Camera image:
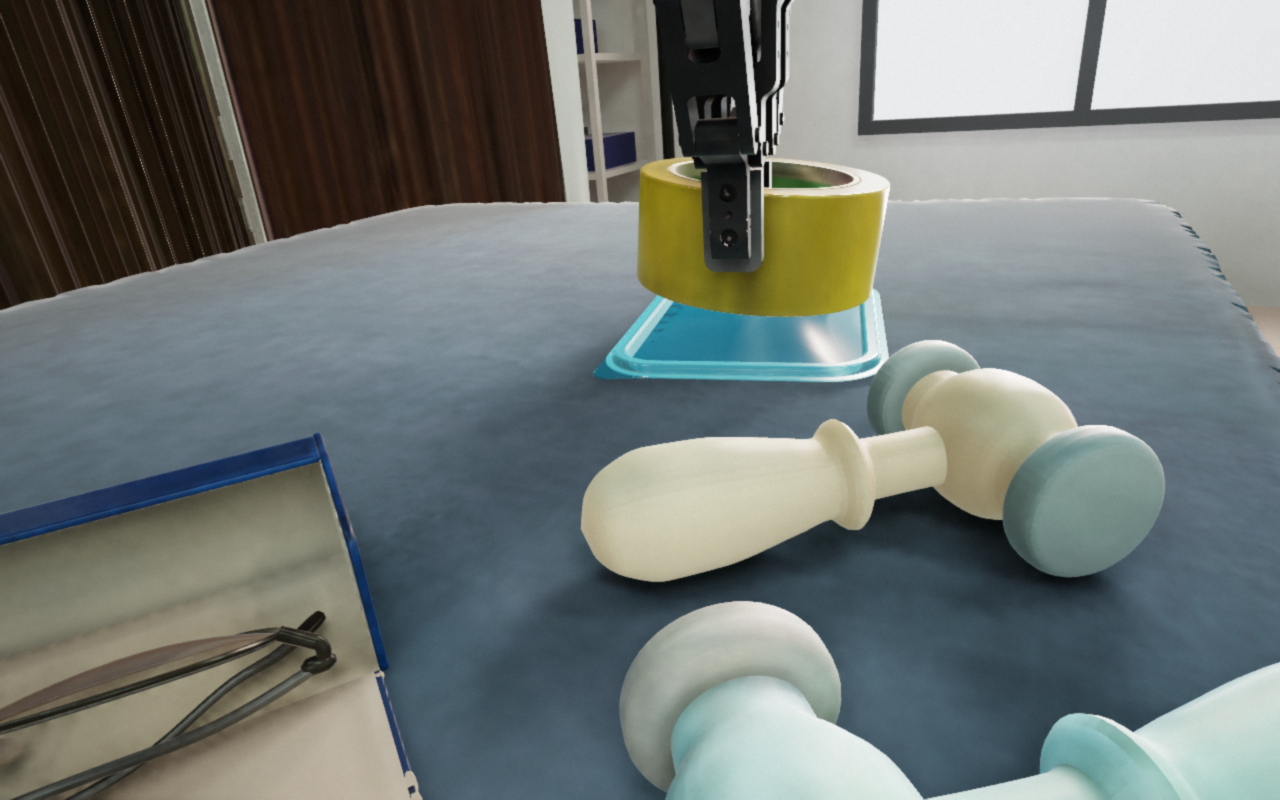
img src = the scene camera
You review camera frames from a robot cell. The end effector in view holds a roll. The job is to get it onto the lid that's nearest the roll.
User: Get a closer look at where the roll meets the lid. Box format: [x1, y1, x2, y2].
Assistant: [480, 100, 940, 560]
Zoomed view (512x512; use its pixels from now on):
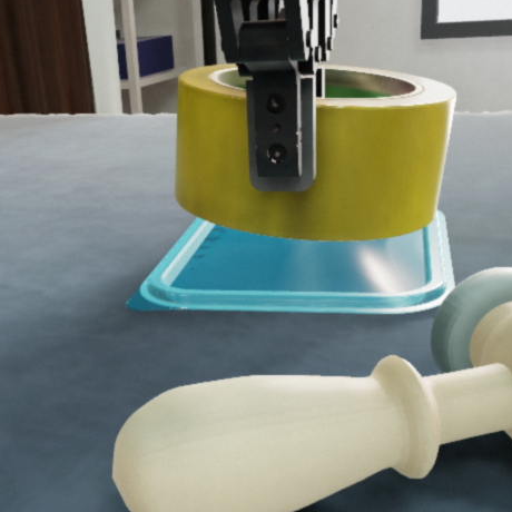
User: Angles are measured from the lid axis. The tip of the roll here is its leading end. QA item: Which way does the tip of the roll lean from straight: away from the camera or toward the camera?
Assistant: The tip leans 1.8° away from the camera.
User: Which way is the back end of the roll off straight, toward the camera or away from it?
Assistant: Toward the camera, by 1.8°.
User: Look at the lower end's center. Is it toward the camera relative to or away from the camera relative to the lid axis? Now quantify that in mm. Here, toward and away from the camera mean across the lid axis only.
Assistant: 1 mm toward
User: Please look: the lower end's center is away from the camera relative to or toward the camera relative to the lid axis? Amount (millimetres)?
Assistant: 1 mm toward
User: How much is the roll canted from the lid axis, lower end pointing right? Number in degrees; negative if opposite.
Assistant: -6.4
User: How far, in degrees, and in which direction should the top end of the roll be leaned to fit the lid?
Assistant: 6.4° to the left
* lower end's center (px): (302, 199)
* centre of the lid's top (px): (305, 238)
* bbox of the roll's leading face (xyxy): [174, 167, 435, 241]
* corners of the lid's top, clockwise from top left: (210, 199), (435, 196), (450, 299), (133, 294)
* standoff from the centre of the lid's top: 17 mm
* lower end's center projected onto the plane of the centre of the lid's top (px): (303, 239)
